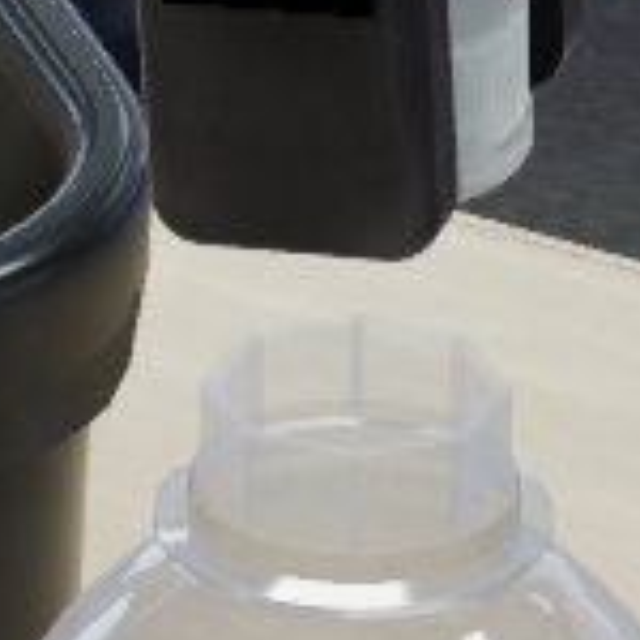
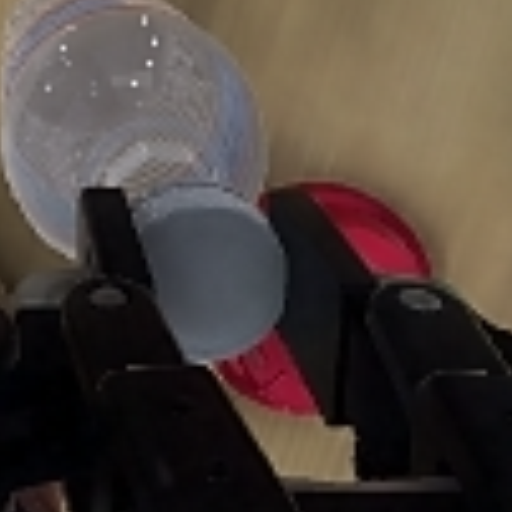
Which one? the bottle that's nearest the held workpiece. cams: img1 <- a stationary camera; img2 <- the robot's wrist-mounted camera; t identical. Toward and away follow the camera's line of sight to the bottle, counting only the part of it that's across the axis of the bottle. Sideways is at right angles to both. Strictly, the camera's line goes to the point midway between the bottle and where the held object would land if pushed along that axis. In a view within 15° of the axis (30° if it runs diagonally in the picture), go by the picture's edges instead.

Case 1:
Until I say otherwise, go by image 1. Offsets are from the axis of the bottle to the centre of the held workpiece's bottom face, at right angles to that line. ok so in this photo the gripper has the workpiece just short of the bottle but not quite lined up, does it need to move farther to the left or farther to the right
farther to the right
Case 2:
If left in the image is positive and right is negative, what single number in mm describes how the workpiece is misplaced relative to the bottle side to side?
+1.6 mm
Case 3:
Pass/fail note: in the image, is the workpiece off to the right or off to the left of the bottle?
Off to the left
